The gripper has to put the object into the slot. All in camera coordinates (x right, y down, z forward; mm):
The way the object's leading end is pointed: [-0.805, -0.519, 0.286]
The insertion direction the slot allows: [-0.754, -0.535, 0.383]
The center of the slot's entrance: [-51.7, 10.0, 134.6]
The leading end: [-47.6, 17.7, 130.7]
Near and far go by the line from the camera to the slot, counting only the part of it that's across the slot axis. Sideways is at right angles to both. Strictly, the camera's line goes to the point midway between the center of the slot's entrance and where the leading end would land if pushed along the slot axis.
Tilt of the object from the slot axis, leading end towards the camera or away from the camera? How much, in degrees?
towards, 5 degrees
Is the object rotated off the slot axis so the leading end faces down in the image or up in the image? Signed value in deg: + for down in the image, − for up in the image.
4
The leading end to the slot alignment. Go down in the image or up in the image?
up
